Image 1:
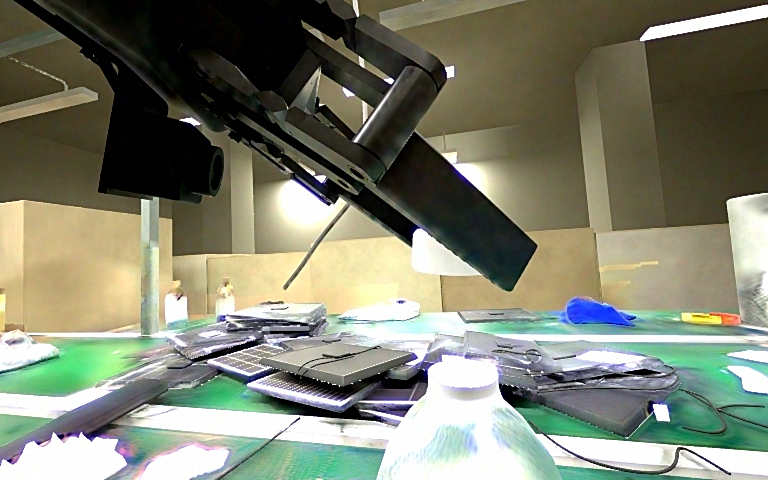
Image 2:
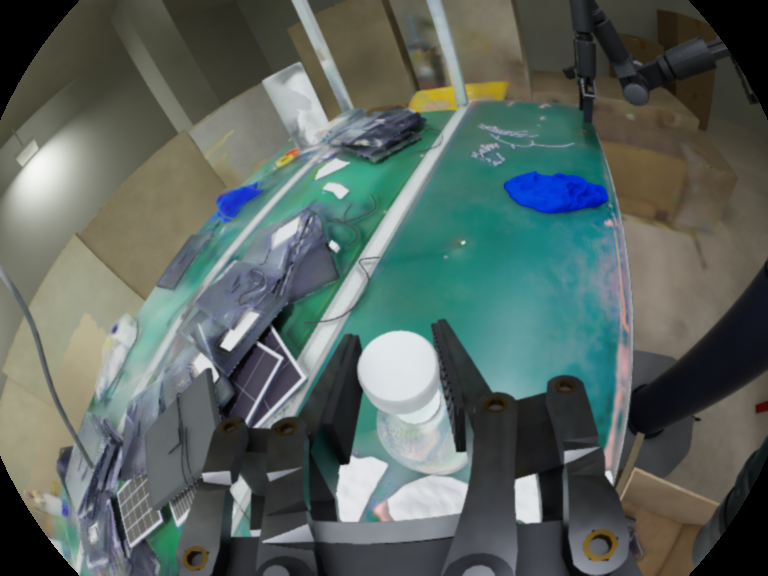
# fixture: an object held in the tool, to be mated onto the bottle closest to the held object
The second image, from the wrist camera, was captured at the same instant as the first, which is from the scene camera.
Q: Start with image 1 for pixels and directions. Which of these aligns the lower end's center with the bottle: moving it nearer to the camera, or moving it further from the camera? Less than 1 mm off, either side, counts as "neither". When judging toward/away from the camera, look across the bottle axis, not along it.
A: Further
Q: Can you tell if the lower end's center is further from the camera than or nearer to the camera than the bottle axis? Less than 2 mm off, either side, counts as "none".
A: Nearer
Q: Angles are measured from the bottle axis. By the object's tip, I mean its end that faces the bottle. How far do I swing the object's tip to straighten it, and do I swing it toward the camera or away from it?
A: 7°, toward the camera
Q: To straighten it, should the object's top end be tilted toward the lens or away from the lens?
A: Away from the lens, 7 degrees.
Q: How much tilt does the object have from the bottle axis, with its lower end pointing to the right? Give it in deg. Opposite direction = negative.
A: -4
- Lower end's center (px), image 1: (452, 268)
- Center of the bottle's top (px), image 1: (461, 372)
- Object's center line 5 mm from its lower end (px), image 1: (452, 256)
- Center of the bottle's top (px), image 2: (415, 400)
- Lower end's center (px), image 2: (401, 378)
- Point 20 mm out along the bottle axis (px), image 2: (408, 390)
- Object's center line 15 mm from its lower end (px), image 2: (397, 366)
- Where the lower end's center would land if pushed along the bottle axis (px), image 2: (421, 403)
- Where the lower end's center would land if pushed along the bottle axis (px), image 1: (460, 375)
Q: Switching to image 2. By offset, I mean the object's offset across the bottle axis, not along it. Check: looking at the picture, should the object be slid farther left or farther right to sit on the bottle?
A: Farther left
